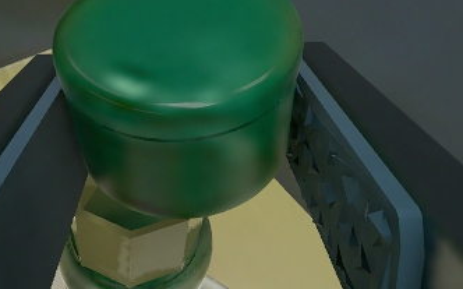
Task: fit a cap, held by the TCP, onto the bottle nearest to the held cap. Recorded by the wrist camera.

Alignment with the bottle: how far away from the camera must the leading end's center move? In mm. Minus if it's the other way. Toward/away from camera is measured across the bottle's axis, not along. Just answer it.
4
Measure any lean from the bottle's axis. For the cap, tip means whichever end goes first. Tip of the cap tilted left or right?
Right
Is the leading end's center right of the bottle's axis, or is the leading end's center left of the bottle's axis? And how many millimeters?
8 mm right
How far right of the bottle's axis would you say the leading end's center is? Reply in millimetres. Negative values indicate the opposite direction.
8
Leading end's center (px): (184, 130)
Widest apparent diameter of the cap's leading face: 206 px
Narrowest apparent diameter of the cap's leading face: 157 px
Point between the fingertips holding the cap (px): (182, 99)
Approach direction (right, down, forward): [-0.07, 0.72, 0.69]
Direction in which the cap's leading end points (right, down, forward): [0.05, 0.75, 0.66]
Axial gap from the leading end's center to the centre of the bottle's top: 17 mm
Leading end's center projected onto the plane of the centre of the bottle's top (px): (177, 187)
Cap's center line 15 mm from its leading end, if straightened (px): (191, 66)
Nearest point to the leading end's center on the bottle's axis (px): (137, 111)
